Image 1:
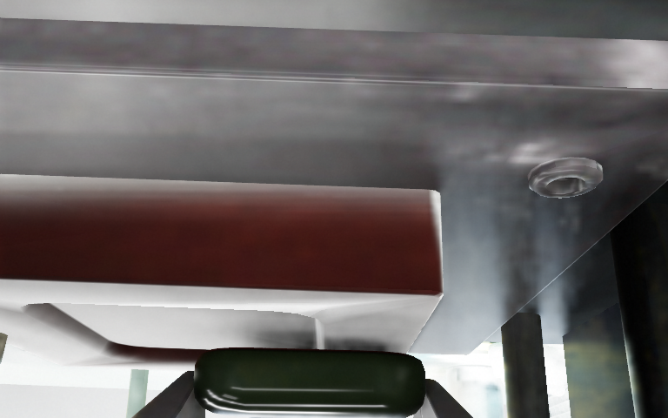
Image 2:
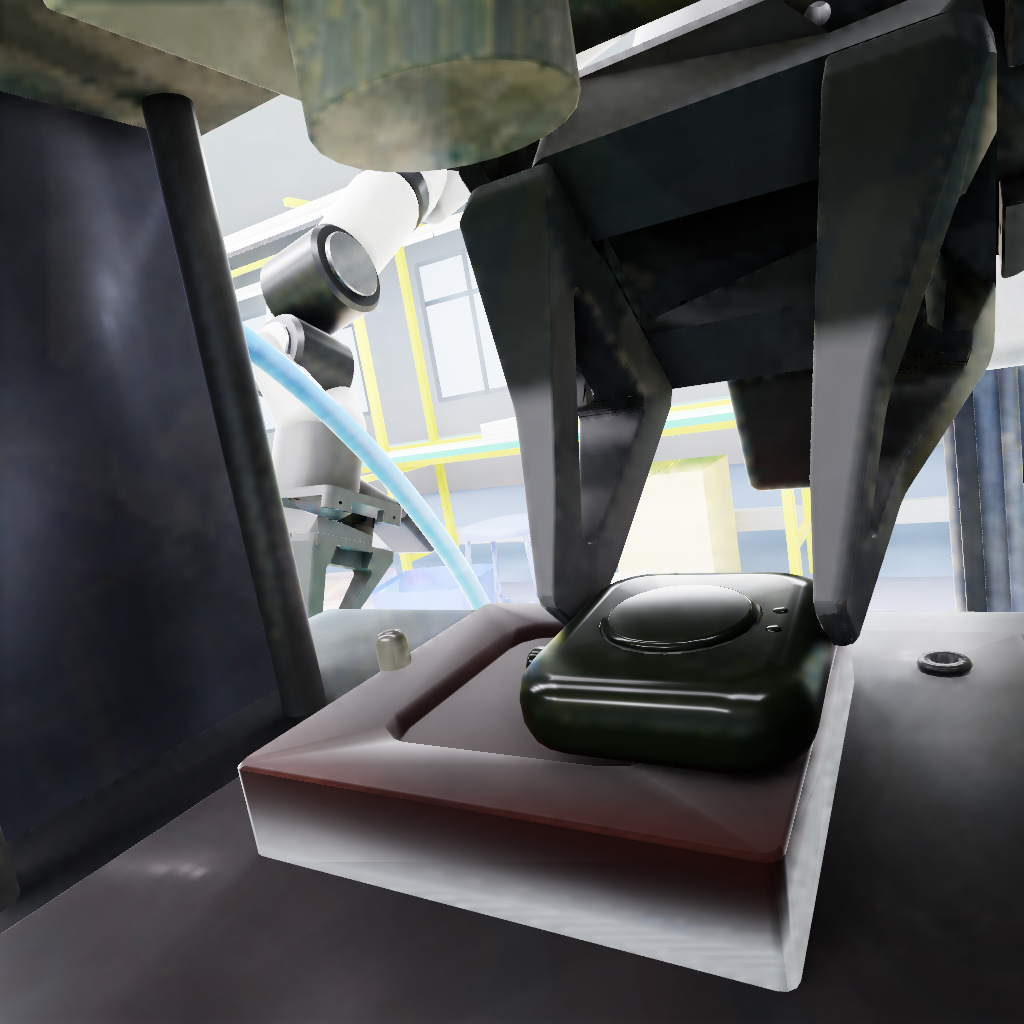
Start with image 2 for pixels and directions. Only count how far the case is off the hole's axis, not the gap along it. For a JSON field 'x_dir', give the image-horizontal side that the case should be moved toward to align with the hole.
left
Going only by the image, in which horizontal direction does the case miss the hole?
Rightward
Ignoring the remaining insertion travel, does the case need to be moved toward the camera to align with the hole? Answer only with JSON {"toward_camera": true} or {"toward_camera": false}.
{"toward_camera": false}
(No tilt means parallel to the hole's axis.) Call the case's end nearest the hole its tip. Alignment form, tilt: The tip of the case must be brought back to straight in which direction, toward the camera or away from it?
The tip must be brought back 4° toward the camera.
